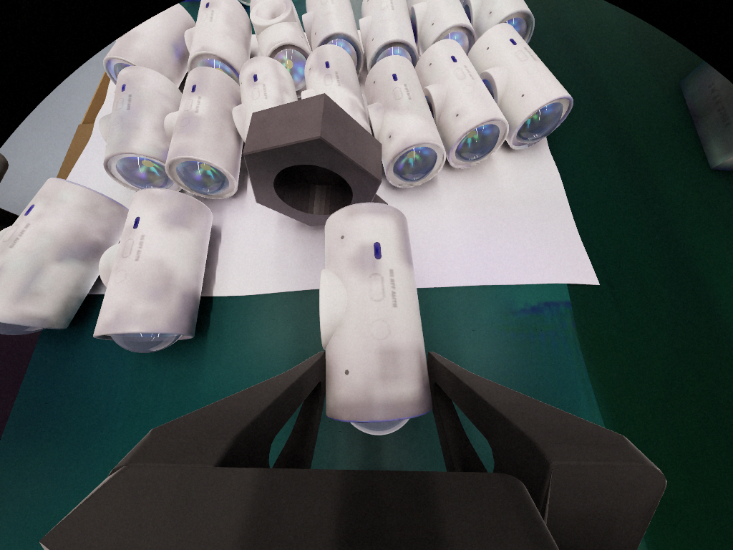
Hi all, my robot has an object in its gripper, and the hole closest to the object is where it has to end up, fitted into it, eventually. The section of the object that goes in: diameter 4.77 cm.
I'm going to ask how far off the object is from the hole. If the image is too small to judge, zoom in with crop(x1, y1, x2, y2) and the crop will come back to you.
crop(160, 60, 560, 460)
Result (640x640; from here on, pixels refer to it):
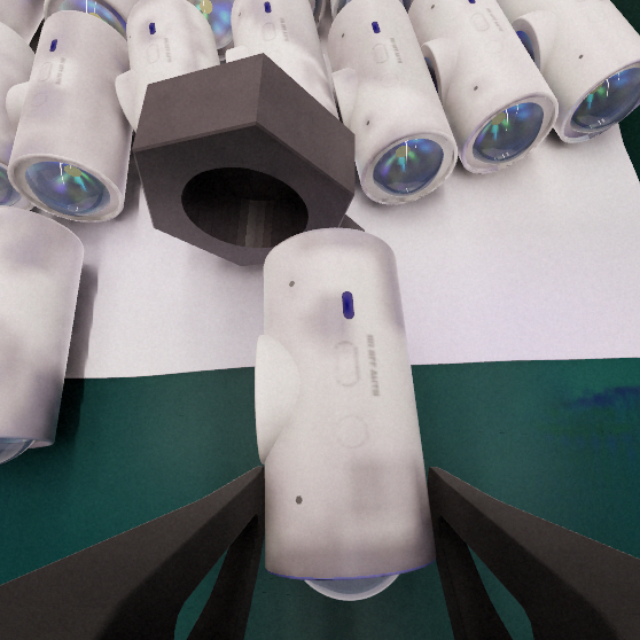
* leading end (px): [329, 265]
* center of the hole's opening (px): [246, 213]
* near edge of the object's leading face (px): [340, 225]
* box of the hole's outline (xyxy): [181, 167, 308, 247]
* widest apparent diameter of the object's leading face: 131 px
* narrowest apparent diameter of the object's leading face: 69 px
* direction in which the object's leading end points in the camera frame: [-0.06, -0.94, 0.34]
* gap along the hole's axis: 24.8 mm
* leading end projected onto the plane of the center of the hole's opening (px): [331, 209]

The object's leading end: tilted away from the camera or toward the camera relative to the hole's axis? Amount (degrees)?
away, 1.3 degrees

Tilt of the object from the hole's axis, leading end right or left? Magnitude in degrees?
left, 4.7 degrees

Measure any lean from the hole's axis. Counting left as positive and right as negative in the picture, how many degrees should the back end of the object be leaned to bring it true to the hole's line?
4.7°

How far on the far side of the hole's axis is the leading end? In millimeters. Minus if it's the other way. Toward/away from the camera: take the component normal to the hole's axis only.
-8.2

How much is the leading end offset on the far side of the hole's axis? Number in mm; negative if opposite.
-8.2
